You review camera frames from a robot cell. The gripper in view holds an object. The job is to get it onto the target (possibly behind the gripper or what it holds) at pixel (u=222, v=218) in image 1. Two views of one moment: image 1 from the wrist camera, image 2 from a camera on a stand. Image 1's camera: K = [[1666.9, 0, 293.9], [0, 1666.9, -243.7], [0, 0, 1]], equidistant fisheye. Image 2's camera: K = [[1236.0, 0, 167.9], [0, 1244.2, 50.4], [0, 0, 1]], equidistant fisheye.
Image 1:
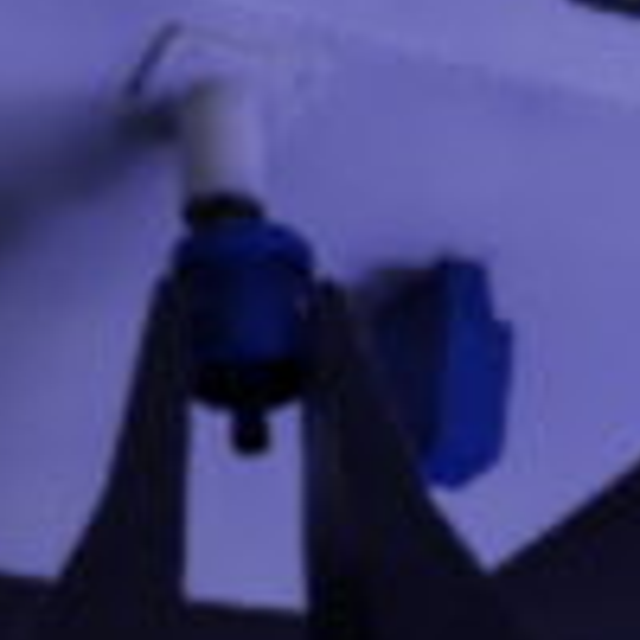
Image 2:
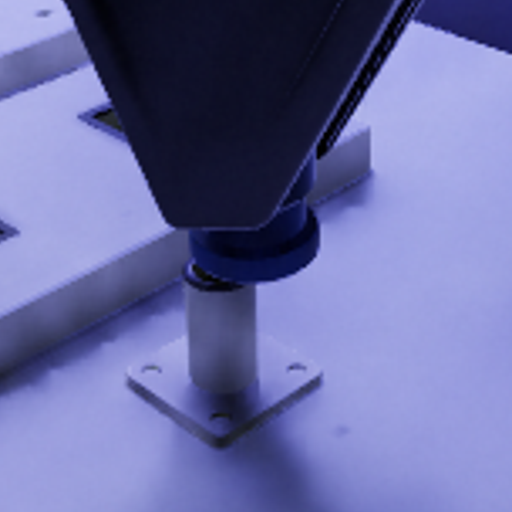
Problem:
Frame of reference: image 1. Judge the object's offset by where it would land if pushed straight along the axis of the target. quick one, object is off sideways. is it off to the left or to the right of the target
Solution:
to the right

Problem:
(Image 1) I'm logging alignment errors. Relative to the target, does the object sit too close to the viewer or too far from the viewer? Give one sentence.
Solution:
It sits too far from the viewer.

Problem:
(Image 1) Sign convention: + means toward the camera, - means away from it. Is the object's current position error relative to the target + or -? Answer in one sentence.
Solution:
The error is -.
